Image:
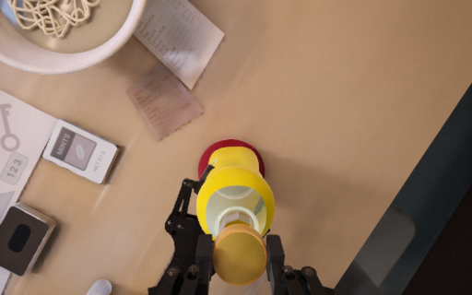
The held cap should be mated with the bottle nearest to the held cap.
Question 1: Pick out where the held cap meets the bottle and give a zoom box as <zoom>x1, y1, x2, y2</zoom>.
<zoom>160, 185, 270, 295</zoom>
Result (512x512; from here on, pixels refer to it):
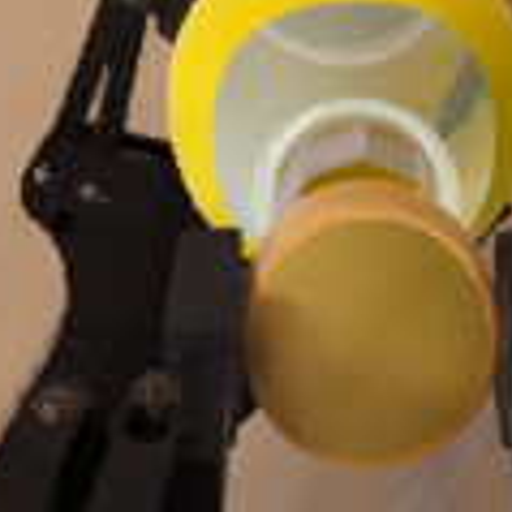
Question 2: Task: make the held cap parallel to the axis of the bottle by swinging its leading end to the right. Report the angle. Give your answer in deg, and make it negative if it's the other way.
1
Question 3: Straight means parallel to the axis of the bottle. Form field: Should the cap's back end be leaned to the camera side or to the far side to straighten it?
The back end should be leaned 12° to the far side.
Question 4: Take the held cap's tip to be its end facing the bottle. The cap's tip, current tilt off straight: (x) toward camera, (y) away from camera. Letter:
y
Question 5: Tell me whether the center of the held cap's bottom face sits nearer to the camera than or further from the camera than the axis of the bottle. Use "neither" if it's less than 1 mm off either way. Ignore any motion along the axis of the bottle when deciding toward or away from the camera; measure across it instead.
nearer
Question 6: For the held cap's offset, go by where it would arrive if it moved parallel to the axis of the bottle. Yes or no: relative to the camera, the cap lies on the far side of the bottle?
No
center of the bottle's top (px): (358, 236)
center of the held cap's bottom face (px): (366, 304)
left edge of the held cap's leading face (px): (242, 314)
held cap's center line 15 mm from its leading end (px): (371, 335)
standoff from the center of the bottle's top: 28 mm
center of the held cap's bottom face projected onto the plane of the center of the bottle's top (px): (360, 218)
